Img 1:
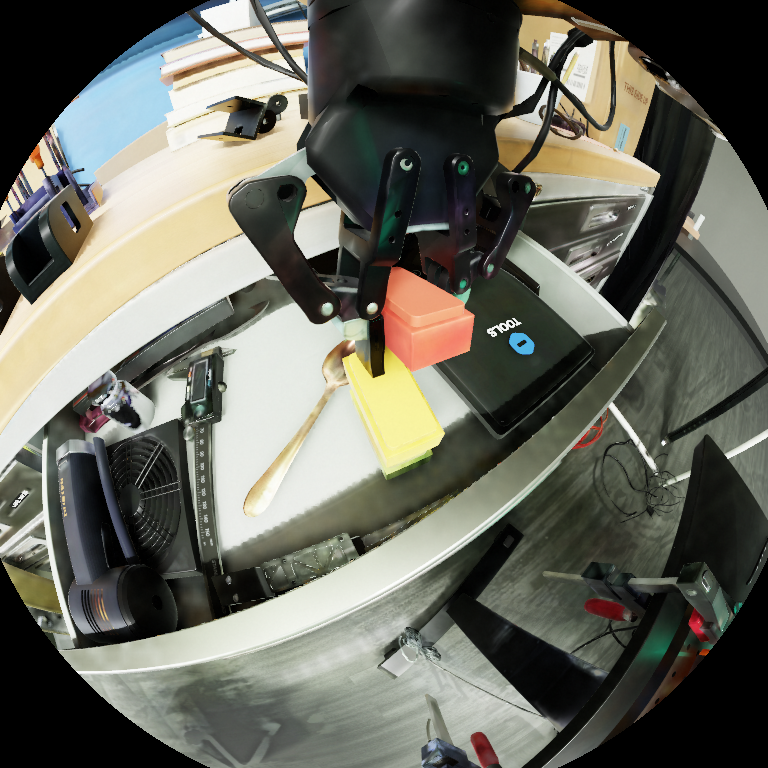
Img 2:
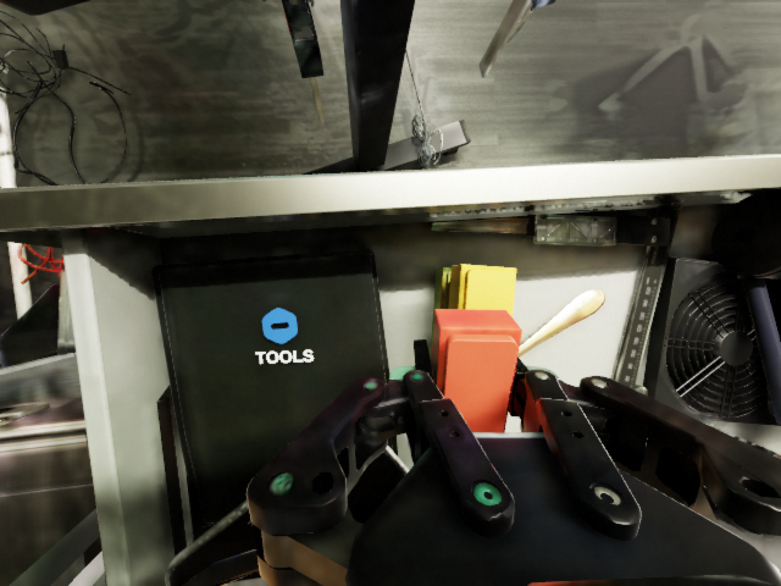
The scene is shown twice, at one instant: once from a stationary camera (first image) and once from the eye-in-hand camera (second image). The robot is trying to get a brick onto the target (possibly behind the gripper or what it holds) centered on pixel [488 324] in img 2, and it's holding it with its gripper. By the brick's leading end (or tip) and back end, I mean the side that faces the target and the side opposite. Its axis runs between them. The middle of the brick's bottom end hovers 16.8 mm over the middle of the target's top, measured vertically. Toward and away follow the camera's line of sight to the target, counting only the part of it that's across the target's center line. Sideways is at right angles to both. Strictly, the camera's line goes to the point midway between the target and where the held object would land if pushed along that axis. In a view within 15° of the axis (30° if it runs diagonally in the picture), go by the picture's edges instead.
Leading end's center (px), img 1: (405, 329)
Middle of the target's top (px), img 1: (390, 389)
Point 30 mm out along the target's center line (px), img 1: (391, 355)
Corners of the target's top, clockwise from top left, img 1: (346, 355), (391, 339), (440, 428), (389, 450)
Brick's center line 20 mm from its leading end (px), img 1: (405, 293)
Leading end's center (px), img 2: (464, 369)
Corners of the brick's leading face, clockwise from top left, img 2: (434, 308), (506, 309), (489, 421), (427, 420)
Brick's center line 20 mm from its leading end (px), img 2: (473, 397)
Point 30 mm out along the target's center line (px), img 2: (516, 334)
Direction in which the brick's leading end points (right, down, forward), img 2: [0.03, -0.35, 0.94]
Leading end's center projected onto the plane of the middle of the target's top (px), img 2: (454, 360)
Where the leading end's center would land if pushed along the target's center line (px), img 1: (404, 348)

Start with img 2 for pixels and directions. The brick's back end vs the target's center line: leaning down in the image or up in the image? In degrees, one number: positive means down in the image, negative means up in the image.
19

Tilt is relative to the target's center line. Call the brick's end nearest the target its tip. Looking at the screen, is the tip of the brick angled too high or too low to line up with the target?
Too high

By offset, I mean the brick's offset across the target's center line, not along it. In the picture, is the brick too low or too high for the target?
It's too low in the picture.

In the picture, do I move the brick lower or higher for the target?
Move it higher in the picture.

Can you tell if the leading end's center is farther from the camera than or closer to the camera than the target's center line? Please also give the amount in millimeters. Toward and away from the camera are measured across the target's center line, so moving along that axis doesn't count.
Closer, 6.7 mm

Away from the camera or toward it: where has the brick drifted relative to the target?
Toward it

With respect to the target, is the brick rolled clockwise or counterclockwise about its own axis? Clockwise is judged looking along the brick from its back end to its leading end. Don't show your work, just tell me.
Counterclockwise
